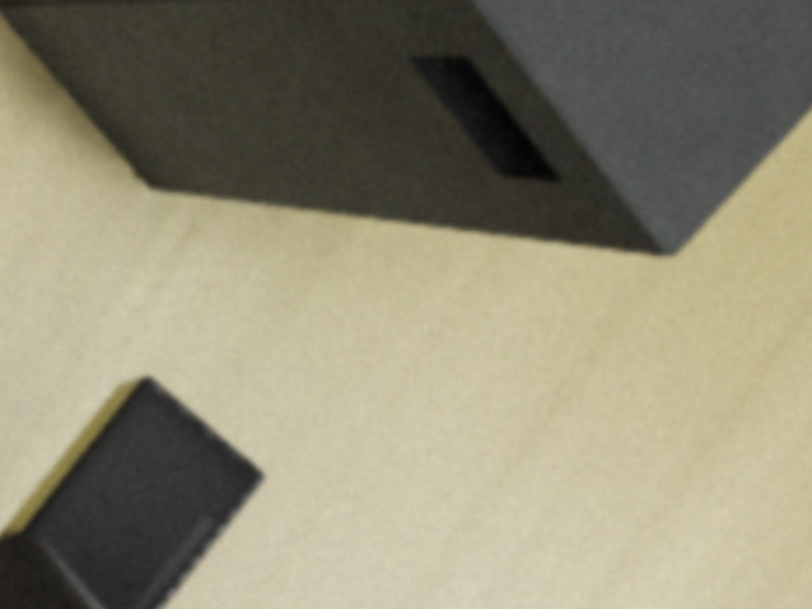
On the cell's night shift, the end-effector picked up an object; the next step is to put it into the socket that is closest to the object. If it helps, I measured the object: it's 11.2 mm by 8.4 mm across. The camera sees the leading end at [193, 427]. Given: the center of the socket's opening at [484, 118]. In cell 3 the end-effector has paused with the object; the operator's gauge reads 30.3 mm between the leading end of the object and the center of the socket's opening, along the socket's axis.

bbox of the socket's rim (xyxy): [406, 56, 563, 182]
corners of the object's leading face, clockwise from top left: [120, 380], [148, 372], [269, 475], [237, 479]
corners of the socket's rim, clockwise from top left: [406, 56], [466, 56], [563, 182], [500, 176]
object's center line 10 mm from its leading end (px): [107, 536]
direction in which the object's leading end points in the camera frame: [0.61, -0.78, 0.14]
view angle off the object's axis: 78°
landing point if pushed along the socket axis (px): [477, 130]
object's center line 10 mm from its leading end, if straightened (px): [97, 528]
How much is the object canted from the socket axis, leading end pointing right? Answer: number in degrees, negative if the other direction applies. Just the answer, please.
-5
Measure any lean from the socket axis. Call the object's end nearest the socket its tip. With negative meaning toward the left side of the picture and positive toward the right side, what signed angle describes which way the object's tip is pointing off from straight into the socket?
-5°
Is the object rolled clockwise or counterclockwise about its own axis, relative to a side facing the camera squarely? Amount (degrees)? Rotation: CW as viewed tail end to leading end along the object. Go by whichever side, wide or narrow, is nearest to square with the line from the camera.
clockwise, 10°
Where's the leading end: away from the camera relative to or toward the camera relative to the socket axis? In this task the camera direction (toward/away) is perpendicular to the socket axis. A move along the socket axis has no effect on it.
away
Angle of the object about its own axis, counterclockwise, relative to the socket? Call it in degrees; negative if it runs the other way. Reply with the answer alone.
+13
